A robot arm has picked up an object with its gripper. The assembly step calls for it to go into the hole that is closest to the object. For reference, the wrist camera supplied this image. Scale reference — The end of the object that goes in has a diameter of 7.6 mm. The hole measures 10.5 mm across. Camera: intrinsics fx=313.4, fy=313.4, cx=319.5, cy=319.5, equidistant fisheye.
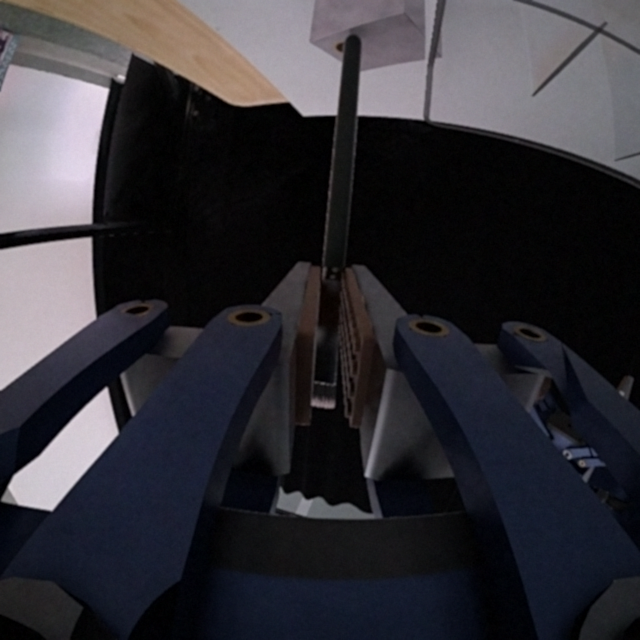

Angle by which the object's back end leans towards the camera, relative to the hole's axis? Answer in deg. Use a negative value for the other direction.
10
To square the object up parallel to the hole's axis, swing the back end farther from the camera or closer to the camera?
farther
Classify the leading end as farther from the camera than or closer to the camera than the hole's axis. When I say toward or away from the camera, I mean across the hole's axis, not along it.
closer
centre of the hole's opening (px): (347, 48)
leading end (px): (353, 35)
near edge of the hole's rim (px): (347, 42)
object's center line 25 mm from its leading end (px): (350, 76)
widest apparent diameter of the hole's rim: 23 px
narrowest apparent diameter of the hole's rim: 11 px
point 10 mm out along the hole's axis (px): (345, 64)
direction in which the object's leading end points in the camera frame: [0.09, -0.99, -0.12]
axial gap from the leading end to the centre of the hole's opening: 2 mm
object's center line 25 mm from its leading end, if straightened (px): (349, 81)
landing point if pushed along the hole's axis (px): (353, 32)
